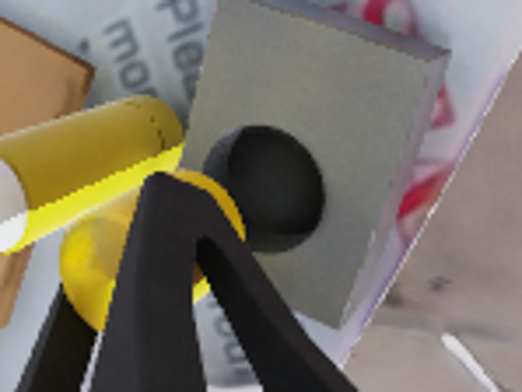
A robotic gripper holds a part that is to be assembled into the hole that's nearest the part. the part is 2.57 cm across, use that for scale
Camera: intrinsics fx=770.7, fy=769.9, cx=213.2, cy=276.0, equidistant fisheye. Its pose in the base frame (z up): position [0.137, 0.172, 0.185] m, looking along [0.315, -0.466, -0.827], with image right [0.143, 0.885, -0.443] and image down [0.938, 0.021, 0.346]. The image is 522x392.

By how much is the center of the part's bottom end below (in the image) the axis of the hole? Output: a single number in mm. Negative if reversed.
2.5
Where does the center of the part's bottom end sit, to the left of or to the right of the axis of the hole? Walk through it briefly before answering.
Leading end at (188, 228), hole at (261, 190)
Gap along the axis ≈ 25.1 mm
Pushed straight in, it lands at (238, 197)
Its miss has a component of 23.0 px left
Scale that way ≈ 3.92 px/mm
Offset = 23.0 / 3.92 = 5.9 mm
=> Left
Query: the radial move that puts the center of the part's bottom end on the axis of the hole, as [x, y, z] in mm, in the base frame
[-1.5, 6.2, 0.0]
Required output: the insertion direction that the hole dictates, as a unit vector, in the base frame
[0.00, 0.00, -1.00]
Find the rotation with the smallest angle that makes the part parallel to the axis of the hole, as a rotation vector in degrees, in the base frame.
[-1, -1, 0]
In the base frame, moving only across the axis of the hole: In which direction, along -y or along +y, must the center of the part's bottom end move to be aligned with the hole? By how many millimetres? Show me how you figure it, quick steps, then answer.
Move right ≈ 5.9 mm, along [0.16, 0.99, 0.00]
Move toward the bottom of the picture ≈ -2.5 mm, along [0.99, -0.16, 0.00]
y: 5.9 × 0.99 + -2.5 × -0.16 = 6.2 mm
=> 6.2 mm +y
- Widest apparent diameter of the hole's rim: 134 px
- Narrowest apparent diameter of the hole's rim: 118 px
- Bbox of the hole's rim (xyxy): [202, 124, 324, 253]
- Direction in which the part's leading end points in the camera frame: [0.45, -0.37, 0.81]
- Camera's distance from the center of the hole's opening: 18.1 cm
